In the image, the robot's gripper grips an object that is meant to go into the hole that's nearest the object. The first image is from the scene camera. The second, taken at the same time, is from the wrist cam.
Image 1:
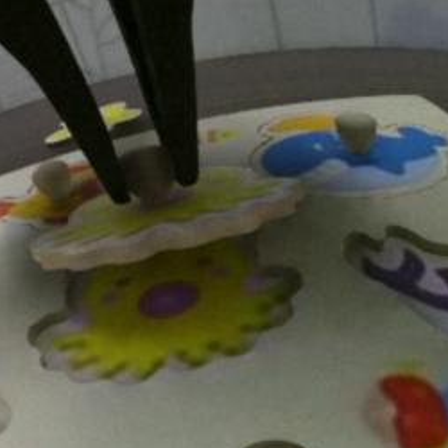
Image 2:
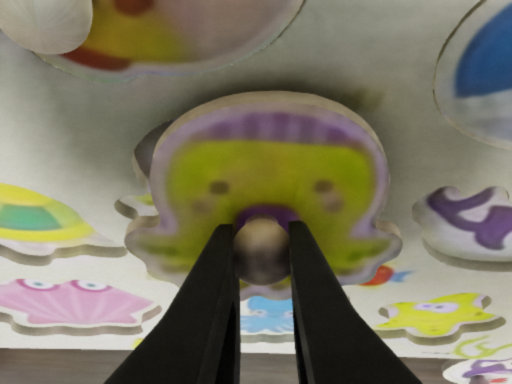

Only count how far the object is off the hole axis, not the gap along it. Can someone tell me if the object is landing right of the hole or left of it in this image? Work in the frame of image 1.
It's landing right of it.
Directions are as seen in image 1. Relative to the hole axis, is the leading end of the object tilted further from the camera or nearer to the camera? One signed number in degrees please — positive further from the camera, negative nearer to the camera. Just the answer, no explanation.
-14
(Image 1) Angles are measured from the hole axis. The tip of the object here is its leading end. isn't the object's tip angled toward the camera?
yes
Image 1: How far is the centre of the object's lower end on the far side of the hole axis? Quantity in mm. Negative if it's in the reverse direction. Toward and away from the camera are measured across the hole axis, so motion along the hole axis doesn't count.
10.6
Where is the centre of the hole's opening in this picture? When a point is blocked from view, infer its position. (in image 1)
[159, 286]
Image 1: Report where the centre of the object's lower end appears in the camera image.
[164, 214]
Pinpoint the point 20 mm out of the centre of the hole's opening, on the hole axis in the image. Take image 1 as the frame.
[135, 209]
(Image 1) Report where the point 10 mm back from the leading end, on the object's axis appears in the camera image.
[152, 172]
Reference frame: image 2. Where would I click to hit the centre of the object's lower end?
[265, 213]
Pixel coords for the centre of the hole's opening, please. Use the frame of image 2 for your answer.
[241, 195]
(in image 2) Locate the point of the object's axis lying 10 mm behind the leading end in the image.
[266, 249]
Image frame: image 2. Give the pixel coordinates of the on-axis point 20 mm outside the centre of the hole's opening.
[241, 272]
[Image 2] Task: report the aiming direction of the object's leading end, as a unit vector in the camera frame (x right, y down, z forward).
[-0.01, -0.68, 0.73]
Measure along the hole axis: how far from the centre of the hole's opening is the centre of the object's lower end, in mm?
11.3 mm
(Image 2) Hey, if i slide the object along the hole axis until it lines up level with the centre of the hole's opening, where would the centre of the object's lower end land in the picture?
[264, 169]
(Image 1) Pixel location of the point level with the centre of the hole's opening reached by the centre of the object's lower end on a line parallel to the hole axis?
[175, 254]
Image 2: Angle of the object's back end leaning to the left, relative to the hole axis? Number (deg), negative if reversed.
0
